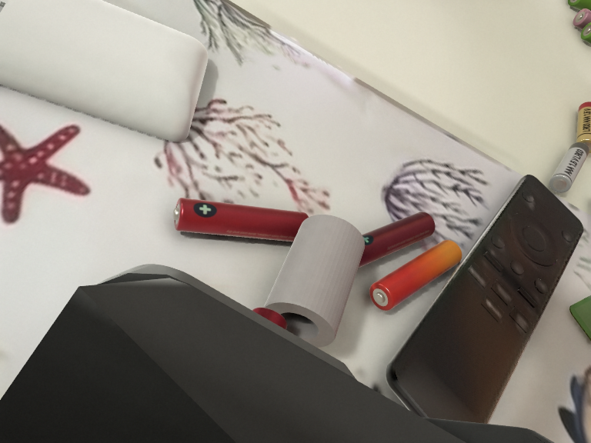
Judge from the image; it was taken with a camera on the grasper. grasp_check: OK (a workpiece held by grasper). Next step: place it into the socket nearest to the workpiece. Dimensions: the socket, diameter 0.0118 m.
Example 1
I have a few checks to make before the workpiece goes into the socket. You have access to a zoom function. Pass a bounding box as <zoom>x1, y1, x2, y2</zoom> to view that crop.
<zoom>190, 210, 360, 380</zoom>
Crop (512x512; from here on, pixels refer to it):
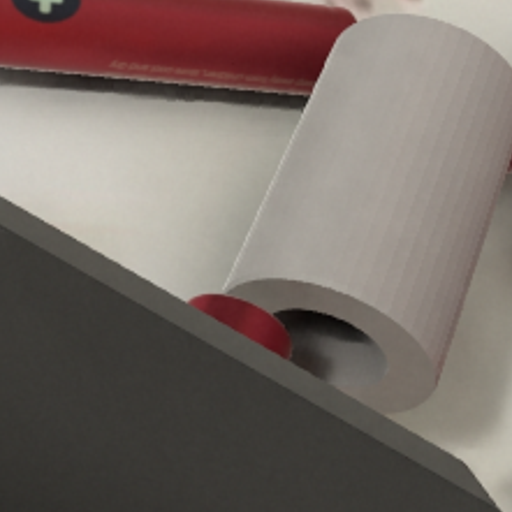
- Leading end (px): (243, 314)
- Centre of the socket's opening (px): (324, 349)
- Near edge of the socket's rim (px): (339, 318)
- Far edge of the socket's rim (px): (311, 377)
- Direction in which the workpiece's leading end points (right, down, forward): [0.32, -0.71, 0.62]
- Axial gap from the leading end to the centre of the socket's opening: 2 mm
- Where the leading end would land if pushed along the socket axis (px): (252, 293)
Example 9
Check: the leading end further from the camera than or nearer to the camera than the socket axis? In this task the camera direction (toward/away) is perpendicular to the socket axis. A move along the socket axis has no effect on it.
Nearer
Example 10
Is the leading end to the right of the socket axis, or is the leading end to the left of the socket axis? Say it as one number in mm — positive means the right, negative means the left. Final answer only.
-8
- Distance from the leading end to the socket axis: 9 mm
